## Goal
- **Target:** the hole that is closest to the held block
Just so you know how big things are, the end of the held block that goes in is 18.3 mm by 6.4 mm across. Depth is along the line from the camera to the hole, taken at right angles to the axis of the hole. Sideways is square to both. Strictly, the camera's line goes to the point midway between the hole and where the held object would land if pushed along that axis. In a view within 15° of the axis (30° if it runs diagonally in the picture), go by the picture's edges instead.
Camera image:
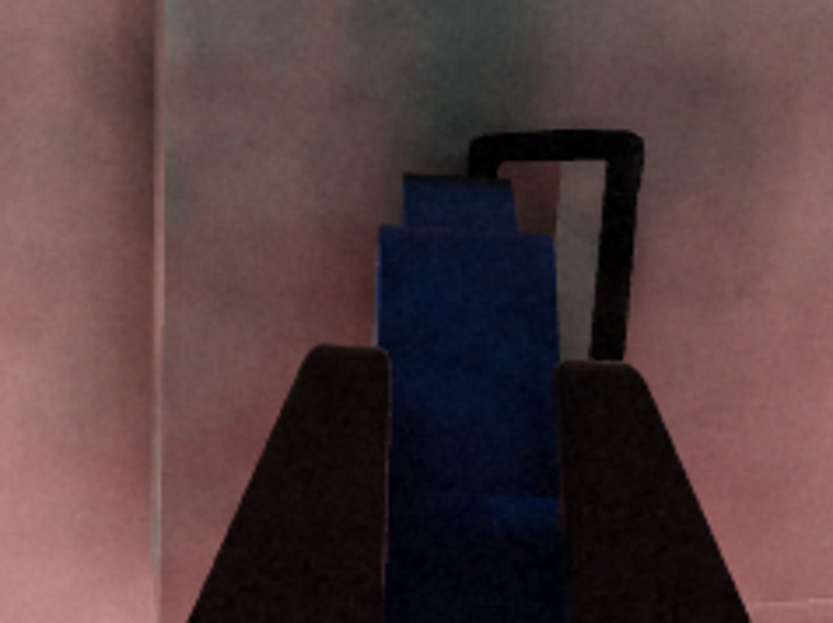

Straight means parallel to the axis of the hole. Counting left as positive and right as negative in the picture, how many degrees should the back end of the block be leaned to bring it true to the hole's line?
-9°

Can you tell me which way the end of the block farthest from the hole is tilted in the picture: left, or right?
Left

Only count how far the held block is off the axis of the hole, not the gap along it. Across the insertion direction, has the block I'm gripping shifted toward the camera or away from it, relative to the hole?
It has shifted toward the camera.

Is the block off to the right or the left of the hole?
It's off to the left.
